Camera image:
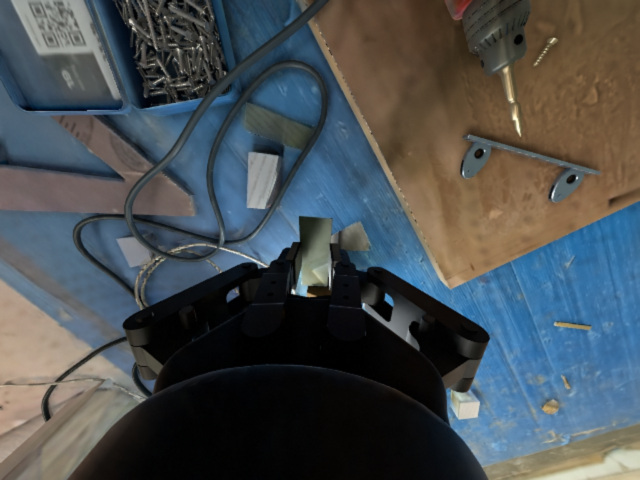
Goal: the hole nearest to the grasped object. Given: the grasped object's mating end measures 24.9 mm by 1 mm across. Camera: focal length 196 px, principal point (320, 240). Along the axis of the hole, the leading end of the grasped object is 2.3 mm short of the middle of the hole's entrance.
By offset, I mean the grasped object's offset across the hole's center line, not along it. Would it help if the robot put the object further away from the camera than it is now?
Yes
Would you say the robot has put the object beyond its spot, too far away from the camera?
No
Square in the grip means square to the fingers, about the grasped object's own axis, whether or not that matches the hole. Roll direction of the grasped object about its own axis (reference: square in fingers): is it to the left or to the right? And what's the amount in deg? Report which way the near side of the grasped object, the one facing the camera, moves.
Left, 2 degrees
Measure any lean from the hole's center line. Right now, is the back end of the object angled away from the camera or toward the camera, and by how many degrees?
Toward the camera, 12 degrees
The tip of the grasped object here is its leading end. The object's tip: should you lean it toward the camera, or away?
toward
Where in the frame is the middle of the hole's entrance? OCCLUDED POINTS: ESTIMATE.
(326, 286)
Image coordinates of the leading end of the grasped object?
(314, 286)
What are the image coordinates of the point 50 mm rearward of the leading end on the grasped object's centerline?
(315, 240)
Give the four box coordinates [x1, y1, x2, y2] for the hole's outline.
[312, 285, 339, 287]
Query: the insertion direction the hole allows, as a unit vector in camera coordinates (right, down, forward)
[-0.02, 0.94, 0.33]
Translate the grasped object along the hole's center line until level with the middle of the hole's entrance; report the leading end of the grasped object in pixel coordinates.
(314, 288)
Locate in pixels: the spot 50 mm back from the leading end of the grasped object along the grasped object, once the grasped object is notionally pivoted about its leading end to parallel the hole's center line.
(315, 235)
